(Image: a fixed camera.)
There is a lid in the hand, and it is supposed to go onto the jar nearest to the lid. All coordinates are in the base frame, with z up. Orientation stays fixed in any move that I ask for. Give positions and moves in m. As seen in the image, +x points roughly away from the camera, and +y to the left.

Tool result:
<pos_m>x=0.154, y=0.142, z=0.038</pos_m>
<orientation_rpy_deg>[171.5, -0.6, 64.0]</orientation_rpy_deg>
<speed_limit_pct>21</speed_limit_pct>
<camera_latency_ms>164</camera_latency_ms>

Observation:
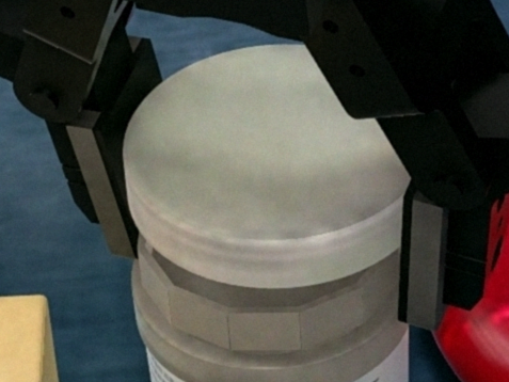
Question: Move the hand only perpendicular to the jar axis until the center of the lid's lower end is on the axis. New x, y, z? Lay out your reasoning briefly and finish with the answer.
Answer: Now at x=0.154, y=0.142, z=0.038
Move by x=-0.001, y=0.002, z=0.000
x: 0.154 - 0.001 = 0.153
y: 0.142 + 0.002 = 0.144
z: 0.038 + 0.000 = 0.038
So: x=0.153, y=0.144, z=0.038
